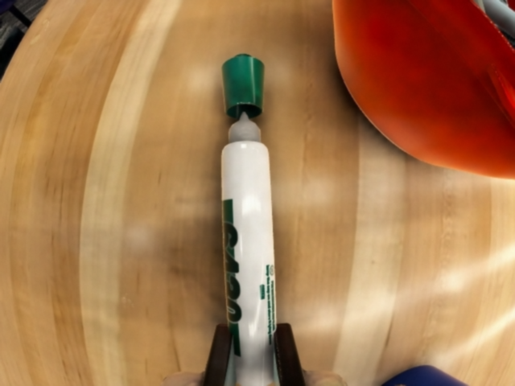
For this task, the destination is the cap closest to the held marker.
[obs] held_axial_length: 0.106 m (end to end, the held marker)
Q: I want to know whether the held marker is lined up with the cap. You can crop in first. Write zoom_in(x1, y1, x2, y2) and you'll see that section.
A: zoom_in(160, 70, 310, 220)
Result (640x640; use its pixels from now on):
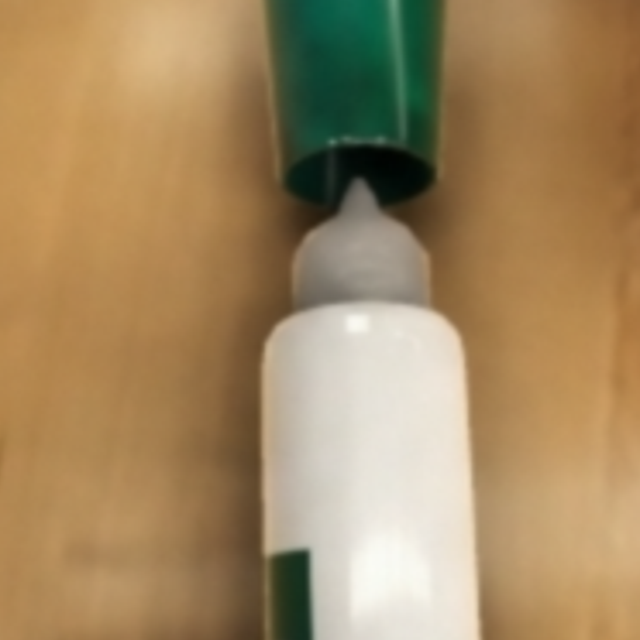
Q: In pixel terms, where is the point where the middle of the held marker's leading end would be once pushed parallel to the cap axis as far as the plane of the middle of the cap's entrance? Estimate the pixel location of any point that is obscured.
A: (358, 168)
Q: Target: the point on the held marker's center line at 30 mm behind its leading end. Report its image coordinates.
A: (368, 502)
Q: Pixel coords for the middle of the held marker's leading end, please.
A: (358, 180)
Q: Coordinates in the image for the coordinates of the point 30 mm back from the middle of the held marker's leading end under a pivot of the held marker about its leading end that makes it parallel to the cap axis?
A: (369, 503)
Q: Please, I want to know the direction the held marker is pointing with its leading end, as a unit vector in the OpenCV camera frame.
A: [-0.04, -0.99, 0.13]
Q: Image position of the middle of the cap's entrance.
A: (359, 179)
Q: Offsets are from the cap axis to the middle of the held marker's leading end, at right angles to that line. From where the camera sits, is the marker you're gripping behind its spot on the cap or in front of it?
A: In front
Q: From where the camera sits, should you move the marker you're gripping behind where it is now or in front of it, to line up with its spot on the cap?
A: Behind
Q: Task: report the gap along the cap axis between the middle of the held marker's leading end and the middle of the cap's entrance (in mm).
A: 1 mm
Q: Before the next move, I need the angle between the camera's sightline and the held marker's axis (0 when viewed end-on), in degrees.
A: 63°
